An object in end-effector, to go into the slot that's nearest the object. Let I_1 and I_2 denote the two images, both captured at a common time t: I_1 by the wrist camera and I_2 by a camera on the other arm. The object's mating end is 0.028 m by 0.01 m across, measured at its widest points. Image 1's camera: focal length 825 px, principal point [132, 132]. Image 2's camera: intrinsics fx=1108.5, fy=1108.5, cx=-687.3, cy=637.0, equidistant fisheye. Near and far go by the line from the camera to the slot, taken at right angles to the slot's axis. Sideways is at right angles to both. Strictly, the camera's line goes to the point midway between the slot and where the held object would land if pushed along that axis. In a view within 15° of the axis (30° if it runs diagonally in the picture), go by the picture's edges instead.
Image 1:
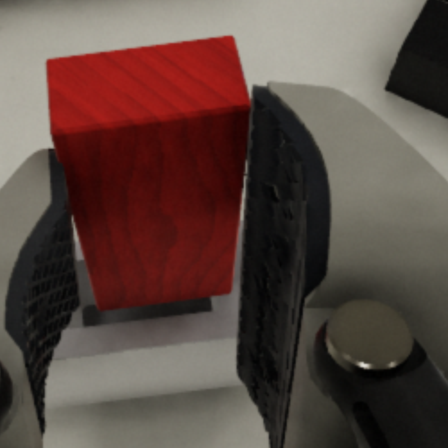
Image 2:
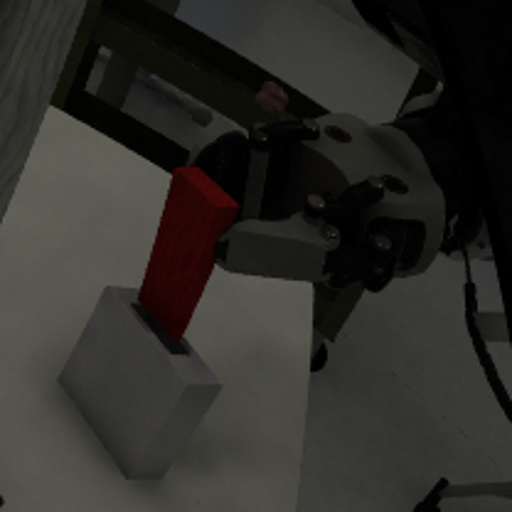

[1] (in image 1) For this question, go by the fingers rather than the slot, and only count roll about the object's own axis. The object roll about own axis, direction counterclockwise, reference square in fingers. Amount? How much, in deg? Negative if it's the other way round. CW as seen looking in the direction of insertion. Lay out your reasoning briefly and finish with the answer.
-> Across its bottom, its midline runs from [96, 301] to [230, 283]
Square in the fingers, that would run from [96, 295] to [231, 290]
So it's rolled about 6° counterclockwise
Final answer: 6
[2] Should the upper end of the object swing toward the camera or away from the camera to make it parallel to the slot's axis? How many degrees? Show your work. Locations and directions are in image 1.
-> Bottom at [163, 292]
50 mm back along its center line: [151, 154]
If it were straight, that would be at [150, 201]
The difference has a component of 48.4 px away from the camera
At about 5.87 px/mm, that's 48.4 / 5.87 = 8.2 mm
Its upper end leans asin(8.2 / 50) = 9° that way, so its bottom points toward the camera
Final answer: Toward, 9 deg
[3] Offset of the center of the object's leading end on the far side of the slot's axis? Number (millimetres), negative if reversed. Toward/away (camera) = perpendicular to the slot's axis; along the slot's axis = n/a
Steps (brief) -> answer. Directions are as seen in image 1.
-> Image 1: bottom at [163, 292], slot at [139, 285]
Image 2: bottom at [158, 320], slot at [160, 329]
Let g be the gap along the axis, d the offset away from image 1's camera, and s the offset to the right in image 1
s ≈ 4.7 mm
In image 1 it looks -2.5 mm out along the axis: 0.29 g + 0.96 d - 0.04 s = -2.5
In image 2 it looks 2.7 mm out along the axis: 0.91 g - 0.35 d + 0.21 s = 2.7
Solving: g = 0.9 mm, d = -2.7 mm
Final answer: -2.7
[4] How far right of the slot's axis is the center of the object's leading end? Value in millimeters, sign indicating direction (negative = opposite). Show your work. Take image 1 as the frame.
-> Bottom at [163, 292], slot at [139, 285]
Gap along the axis ≈ 0.9 mm
Pushed straight in, it lands at [163, 294]
Its miss has a component of 22.4 px right
Scale that way ≈ 4.79 px/mm
Offset = 22.4 / 4.79 = 4.7 mm
Final answer: 4.7
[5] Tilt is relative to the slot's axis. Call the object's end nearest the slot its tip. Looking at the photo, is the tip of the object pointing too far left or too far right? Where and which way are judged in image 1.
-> It's pointing too far left.
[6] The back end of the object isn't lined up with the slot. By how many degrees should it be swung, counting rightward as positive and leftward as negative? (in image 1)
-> -2°
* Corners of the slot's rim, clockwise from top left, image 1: [60, 262], [211, 243], [221, 309], [65, 329]
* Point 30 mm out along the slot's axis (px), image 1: [128, 237]
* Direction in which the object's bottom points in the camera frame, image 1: [0.07, 0.60, 0.80]
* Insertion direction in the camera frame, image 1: [0.07, 0.45, 0.89]
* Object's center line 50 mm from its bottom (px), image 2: [194, 223]
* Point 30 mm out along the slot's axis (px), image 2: [191, 273]
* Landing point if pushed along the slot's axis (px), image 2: [157, 321]
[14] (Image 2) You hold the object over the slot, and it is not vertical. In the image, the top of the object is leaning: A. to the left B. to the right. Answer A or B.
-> A
